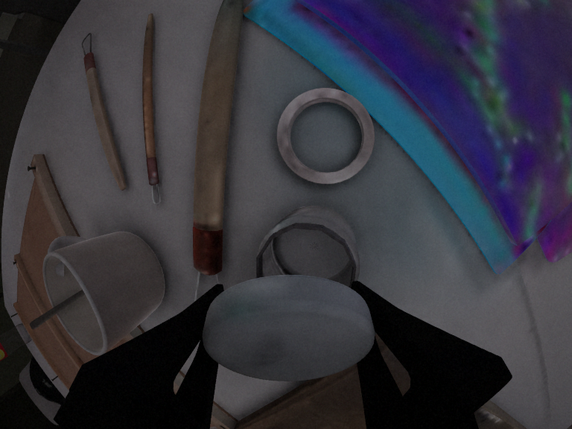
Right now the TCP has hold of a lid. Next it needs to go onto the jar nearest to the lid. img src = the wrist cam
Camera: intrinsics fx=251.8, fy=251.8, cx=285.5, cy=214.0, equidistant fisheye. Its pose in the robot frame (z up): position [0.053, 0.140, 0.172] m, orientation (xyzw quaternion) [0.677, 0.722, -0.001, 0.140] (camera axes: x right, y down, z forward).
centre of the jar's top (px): (304, 275)
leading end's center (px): (288, 329)
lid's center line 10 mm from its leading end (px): (288, 353)
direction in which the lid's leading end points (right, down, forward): [-0.01, -0.54, 0.84]
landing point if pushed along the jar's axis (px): (304, 279)
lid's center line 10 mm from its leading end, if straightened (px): (282, 346)

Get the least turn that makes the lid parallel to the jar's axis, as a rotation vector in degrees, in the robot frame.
[12, -21, 0]

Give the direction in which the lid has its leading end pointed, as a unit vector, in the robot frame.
[-0.36, -0.21, -0.91]

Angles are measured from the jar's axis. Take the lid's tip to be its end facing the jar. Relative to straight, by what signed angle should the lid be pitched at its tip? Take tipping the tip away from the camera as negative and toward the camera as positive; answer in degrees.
-19°

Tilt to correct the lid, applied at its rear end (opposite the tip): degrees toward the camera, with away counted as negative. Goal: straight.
19°

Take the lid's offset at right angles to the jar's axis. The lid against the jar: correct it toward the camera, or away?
toward the camera

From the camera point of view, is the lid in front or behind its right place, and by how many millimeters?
Behind, 2.2 mm

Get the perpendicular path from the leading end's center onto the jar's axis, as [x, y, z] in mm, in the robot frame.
[-2.4, -0.4, 0.0]
